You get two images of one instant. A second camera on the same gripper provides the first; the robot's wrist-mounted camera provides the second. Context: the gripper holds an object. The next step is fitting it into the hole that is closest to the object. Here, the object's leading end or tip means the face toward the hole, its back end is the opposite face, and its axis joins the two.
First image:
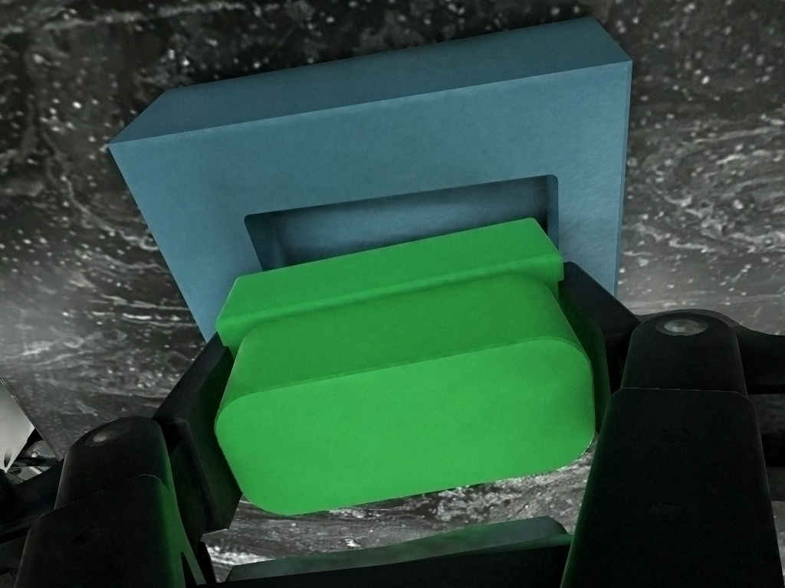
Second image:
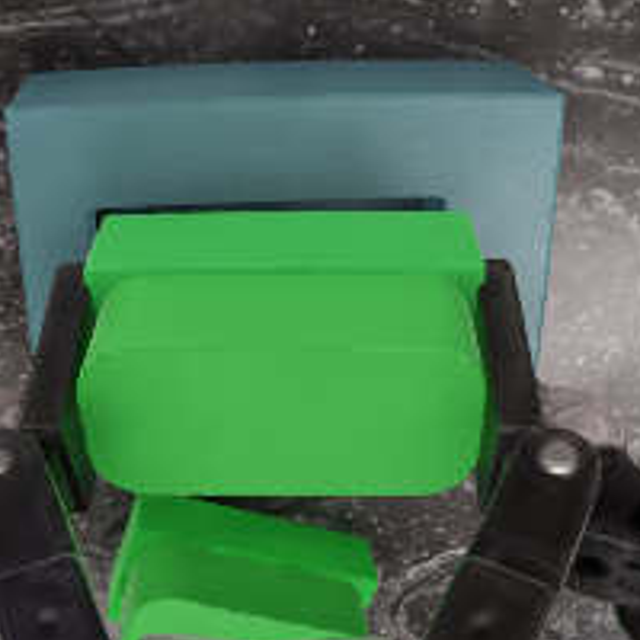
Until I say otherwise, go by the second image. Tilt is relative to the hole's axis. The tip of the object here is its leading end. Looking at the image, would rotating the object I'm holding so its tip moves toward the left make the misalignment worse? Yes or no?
No

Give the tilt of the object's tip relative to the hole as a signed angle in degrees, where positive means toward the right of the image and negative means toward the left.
+8°

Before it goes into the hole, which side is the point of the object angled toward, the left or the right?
It's angled toward the right.

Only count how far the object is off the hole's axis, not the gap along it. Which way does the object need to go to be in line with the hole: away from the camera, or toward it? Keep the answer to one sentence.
It needs to go away from the camera.

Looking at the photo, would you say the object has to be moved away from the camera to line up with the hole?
Yes

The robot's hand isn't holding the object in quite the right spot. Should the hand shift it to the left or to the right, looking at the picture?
It should shift it to the left.

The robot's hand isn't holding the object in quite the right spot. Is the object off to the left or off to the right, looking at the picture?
It's off to the right.

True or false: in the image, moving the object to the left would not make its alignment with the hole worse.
True

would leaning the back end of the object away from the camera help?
no

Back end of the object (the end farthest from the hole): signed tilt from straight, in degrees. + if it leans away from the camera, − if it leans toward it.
6°

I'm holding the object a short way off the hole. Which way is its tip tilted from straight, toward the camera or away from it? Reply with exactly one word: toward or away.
toward
